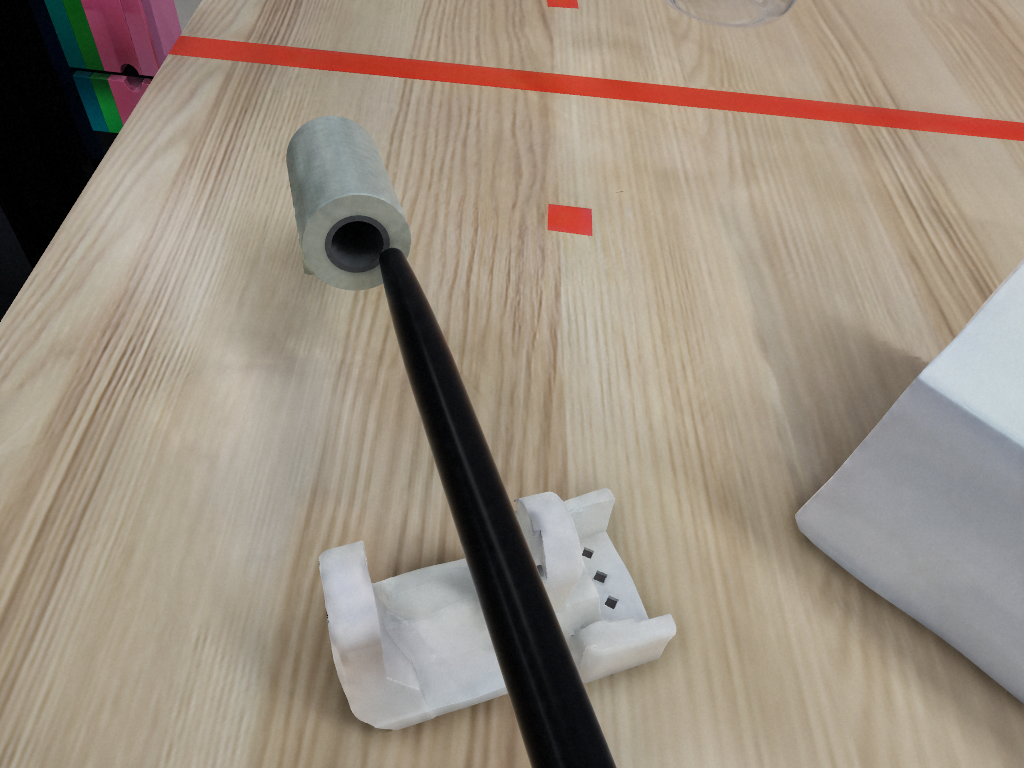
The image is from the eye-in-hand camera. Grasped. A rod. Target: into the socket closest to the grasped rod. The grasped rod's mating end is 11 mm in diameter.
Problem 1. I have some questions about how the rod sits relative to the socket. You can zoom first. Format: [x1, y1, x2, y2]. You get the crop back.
[330, 180, 520, 370]
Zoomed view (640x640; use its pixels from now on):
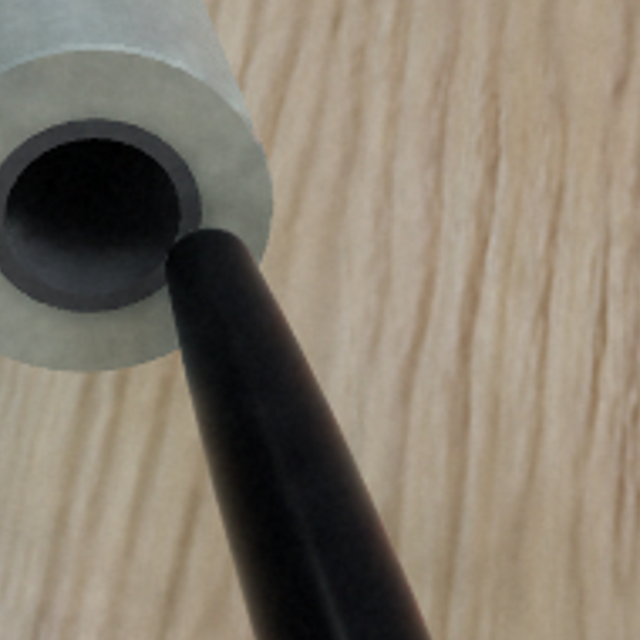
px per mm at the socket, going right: 11.8
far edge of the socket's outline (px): (117, 290)
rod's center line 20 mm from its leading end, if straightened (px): (247, 378)
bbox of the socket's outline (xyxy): [3, 138, 181, 294]

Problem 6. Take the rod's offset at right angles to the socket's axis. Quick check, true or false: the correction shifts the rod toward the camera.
True
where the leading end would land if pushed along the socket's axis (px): (188, 210)

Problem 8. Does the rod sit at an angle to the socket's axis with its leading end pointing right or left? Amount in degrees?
0°

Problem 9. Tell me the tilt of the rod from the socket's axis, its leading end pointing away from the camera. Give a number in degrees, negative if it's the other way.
-1

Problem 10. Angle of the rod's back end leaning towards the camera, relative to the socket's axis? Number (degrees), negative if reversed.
-1

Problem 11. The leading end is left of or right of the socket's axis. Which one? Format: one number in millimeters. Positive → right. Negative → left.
8.0
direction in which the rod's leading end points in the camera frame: [-0.30, -0.64, 0.71]
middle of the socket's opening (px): (93, 218)
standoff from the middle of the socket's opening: 7.5 mm
